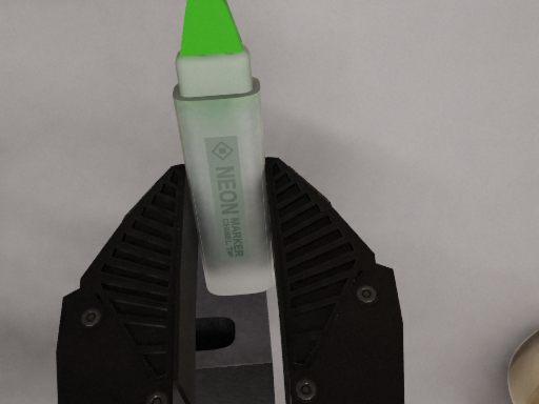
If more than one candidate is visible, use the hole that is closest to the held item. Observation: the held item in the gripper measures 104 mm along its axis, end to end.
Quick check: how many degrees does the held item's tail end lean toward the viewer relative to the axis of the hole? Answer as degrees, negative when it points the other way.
0.1
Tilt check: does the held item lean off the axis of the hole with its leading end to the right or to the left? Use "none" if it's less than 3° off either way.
none
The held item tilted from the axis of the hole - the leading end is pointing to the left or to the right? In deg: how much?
Right, 0.8°
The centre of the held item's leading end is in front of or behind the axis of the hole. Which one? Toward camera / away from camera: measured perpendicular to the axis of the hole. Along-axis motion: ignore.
In front
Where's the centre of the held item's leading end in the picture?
(240, 282)
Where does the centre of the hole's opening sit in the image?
(202, 333)
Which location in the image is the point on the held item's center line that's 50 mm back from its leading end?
(225, 164)
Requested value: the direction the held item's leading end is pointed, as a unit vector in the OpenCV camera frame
[0.06, 0.80, 0.60]
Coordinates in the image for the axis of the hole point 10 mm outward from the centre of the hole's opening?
(199, 316)
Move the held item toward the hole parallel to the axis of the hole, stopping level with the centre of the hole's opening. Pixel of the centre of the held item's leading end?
(246, 336)
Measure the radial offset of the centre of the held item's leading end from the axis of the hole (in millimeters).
17.3 mm
